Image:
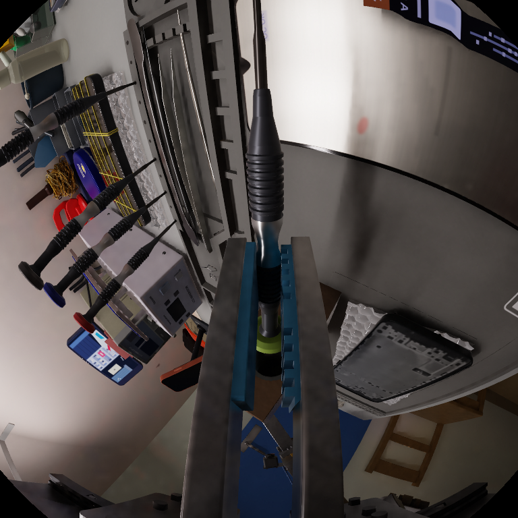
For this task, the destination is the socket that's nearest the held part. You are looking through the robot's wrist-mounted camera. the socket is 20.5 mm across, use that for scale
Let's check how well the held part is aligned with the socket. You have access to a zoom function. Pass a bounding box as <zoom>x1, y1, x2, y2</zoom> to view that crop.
<zoom>120, 200, 340, 420</zoom>
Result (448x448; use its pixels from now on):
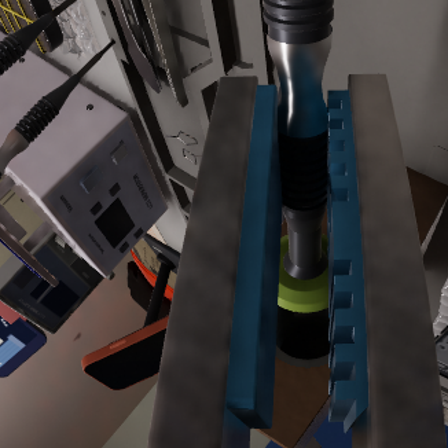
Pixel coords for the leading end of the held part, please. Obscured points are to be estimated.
(305, 276)
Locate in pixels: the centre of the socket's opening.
(307, 322)
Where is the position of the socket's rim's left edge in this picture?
(268, 324)
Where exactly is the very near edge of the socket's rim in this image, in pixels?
(310, 359)
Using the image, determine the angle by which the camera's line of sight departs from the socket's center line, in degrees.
17.2 deg
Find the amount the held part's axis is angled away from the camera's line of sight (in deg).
33.9 deg
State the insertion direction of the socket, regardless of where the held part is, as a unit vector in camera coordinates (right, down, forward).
[0.06, 0.67, 0.74]
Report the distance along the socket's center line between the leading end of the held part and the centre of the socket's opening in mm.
23 mm
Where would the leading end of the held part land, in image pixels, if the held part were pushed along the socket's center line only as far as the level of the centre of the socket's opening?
(307, 309)
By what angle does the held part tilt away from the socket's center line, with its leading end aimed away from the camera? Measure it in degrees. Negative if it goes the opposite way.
-11.2
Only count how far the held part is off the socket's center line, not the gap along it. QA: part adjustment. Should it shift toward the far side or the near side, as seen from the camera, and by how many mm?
Near side, 4 mm
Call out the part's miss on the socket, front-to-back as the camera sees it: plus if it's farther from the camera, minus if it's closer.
+4 mm
